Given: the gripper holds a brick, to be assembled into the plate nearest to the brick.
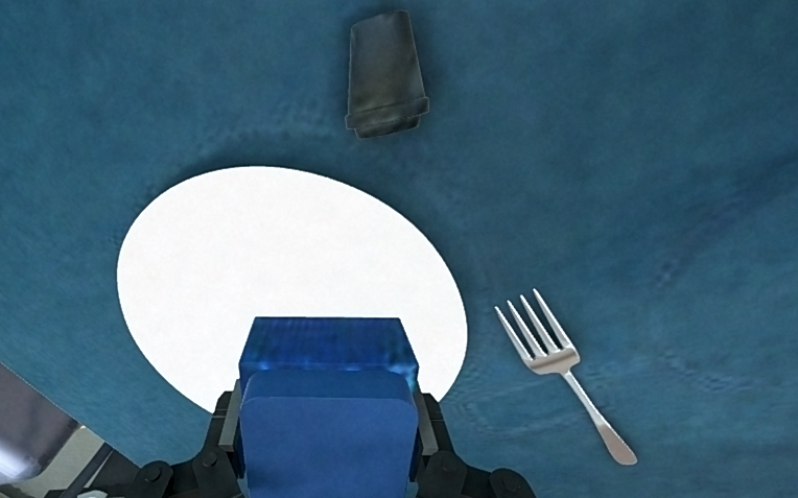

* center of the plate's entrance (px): (279, 344)
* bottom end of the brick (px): (325, 376)
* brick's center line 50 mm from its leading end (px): (326, 455)
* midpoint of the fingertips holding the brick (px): (325, 393)
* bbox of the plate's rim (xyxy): [123, 177, 459, 440]
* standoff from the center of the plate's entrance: 37.0 mm
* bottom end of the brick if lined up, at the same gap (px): (262, 391)
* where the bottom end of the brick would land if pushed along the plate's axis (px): (336, 328)
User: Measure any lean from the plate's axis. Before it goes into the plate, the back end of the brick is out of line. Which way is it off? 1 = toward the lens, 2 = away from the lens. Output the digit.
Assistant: 1
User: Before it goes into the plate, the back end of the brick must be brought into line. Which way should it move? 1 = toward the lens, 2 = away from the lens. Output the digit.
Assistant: 2
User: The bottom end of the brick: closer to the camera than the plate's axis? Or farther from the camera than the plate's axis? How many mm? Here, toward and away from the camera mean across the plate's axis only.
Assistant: closer, 26.0 mm
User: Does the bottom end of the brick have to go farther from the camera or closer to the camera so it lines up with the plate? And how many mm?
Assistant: farther, 26.0 mm
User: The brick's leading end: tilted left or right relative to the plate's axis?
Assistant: left
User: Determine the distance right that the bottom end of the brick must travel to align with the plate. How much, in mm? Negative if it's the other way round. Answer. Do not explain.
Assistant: -28.6
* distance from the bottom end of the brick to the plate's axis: 38.7 mm
